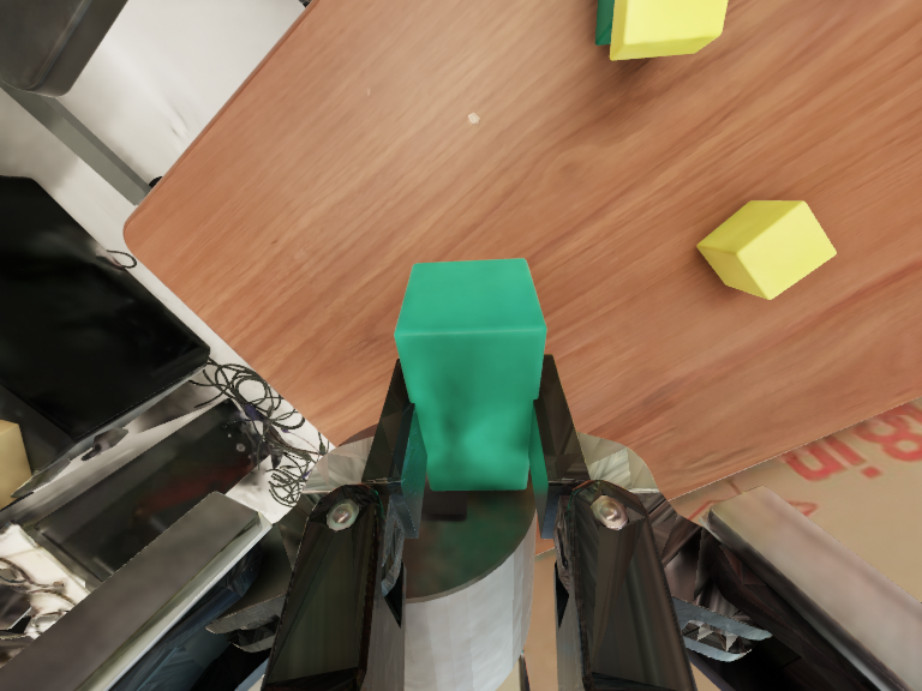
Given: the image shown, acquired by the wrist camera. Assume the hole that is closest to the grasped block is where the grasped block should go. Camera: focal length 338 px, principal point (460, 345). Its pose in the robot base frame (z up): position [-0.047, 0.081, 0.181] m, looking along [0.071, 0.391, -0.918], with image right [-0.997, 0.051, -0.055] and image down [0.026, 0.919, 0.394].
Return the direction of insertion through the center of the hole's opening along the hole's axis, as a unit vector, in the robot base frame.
[0.00, 1.00, 0.00]

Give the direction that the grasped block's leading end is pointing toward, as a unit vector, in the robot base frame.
[0.01, 0.96, -0.29]

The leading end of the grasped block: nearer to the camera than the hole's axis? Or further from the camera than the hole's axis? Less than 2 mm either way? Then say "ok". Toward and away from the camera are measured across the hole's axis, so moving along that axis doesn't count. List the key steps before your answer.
Leading end at (477, 448), hole at (419, 476)
Gap along the axis ≈ 6.4 mm
Pushed straight in, it lands at (477, 463)
Its miss has a component of 7.1 px further from the camera
Scale that way ≈ 2.19 px/mm
Offset = 7.1 / 2.19 = 3.2 mm
So: Further

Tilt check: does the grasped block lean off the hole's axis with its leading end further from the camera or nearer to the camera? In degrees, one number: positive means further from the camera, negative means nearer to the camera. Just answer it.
17

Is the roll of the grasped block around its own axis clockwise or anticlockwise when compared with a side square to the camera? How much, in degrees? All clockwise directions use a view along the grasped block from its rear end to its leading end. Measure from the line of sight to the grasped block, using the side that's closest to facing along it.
Clockwise, 1°

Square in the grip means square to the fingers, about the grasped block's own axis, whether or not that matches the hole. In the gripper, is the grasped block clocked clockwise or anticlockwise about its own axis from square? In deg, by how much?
Anticlockwise, 1°

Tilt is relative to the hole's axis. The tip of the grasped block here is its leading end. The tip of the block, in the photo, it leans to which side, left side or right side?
right

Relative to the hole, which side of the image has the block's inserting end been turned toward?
Right

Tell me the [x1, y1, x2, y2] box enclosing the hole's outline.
[354, 443, 470, 521]

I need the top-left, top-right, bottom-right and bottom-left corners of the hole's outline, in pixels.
(384, 443), (470, 443), (466, 521), (354, 520)

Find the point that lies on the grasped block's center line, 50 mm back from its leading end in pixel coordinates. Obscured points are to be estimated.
(471, 326)

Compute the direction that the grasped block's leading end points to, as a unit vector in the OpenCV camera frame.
[0.06, 0.77, 0.64]

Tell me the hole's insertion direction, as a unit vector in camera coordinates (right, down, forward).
[0.05, 0.92, 0.39]

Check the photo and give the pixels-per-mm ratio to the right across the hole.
3.1

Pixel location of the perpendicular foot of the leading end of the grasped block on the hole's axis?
(417, 461)
